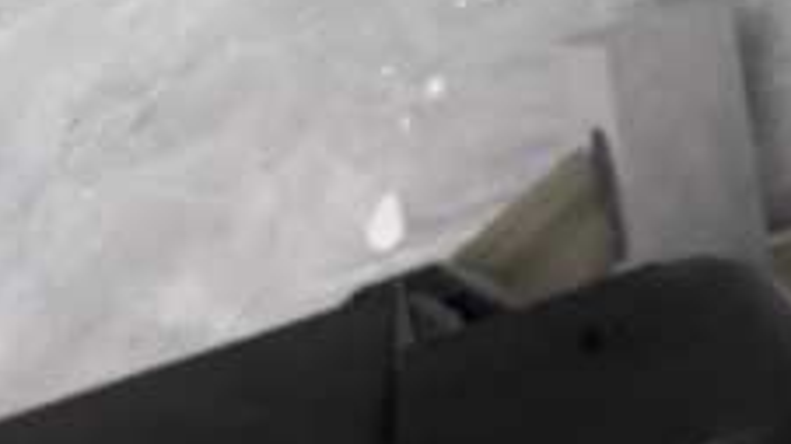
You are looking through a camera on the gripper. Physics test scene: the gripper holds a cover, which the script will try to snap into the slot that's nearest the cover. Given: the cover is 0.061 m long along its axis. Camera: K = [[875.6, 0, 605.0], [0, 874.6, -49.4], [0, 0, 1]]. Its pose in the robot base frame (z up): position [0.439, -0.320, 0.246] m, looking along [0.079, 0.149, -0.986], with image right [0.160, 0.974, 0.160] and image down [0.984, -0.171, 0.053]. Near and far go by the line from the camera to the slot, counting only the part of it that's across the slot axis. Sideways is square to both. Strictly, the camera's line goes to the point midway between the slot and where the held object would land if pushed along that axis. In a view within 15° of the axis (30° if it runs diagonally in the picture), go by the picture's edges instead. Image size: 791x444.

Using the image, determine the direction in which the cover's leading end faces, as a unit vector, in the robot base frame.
[-0.12, 0.65, -0.75]
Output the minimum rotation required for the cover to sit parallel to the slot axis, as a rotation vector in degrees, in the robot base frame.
[18, -4, -6]
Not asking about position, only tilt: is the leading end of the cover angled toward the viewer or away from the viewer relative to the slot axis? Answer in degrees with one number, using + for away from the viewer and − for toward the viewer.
+14
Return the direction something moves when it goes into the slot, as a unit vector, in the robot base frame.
[0.00, 0.86, -0.51]
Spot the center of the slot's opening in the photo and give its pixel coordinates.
(608, 196)
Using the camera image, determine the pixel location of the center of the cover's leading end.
(602, 199)
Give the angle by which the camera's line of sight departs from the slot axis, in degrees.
56
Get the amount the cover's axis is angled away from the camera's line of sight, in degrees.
44
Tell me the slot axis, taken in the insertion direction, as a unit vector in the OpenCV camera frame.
[0.76, -0.17, 0.63]
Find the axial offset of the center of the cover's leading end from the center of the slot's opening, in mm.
1
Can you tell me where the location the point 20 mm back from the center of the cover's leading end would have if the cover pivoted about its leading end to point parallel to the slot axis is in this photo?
(518, 238)
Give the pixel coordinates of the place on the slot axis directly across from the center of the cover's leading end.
(602, 199)
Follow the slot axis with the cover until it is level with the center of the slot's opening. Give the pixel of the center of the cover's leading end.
(607, 196)
